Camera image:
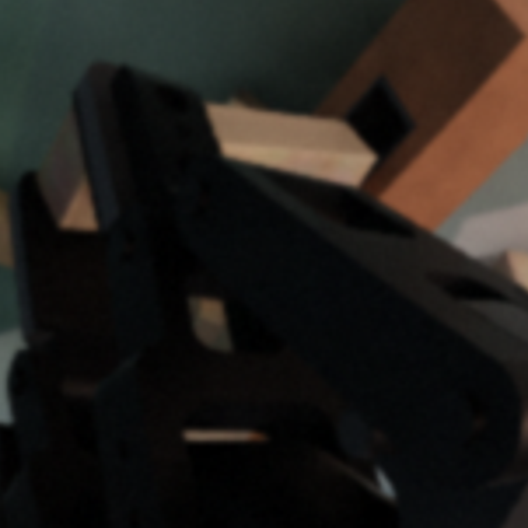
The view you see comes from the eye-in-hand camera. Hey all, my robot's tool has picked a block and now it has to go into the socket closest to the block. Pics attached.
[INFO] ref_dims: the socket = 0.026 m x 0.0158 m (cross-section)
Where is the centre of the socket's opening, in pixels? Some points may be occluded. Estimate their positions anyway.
(361, 140)

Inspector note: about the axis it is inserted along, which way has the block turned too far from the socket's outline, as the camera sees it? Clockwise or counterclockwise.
counterclockwise

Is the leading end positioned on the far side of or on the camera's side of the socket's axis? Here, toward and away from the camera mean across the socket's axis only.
far side

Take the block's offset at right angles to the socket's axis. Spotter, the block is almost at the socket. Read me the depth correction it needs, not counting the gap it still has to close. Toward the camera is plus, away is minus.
+2.8 mm

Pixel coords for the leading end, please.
(335, 177)

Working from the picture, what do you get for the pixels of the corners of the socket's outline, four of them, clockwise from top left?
(379, 82), (408, 128), (343, 198), (318, 151)

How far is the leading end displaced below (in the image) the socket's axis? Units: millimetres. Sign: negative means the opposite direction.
9.9

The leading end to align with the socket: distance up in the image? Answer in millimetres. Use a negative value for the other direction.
9.9

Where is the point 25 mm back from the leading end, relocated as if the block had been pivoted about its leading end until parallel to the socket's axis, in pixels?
(258, 166)

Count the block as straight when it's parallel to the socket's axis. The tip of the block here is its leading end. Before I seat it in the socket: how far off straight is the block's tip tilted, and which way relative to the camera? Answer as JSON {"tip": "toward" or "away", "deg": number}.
{"tip": "away", "deg": 4}

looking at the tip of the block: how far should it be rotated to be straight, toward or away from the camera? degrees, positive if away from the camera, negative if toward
-4°

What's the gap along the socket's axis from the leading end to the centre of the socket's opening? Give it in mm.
4.2 mm

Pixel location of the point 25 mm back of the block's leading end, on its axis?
(262, 173)

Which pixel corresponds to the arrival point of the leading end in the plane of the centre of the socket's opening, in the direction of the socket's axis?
(347, 178)

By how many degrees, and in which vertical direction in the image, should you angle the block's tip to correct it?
3° down

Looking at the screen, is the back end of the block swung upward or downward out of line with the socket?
downward
